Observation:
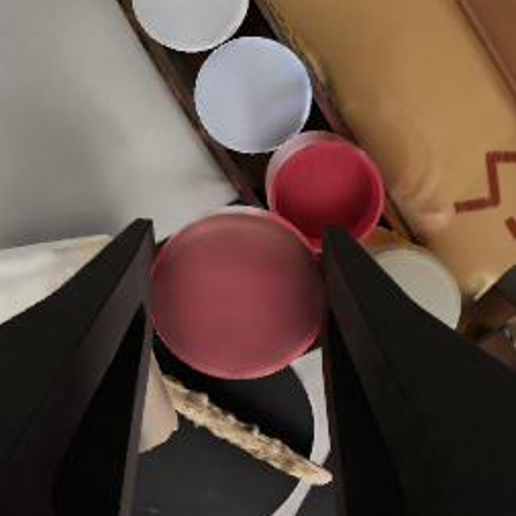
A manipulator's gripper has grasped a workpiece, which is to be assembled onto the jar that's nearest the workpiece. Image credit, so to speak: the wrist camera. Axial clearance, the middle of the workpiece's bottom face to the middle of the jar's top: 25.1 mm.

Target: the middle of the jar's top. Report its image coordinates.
[327, 198]

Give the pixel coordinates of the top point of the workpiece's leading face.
[237, 205]

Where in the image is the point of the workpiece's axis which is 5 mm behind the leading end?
[237, 293]

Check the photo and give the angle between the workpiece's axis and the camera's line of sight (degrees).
15

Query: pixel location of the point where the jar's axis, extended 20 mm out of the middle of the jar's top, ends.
[339, 215]

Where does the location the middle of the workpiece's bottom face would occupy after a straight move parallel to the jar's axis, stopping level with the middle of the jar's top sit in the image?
[240, 253]

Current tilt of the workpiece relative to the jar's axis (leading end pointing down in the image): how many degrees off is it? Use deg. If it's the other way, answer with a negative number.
2

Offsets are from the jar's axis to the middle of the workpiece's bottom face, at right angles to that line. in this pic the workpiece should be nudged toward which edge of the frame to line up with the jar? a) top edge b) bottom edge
a

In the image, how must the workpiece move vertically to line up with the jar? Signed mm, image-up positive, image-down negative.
+12.1 mm
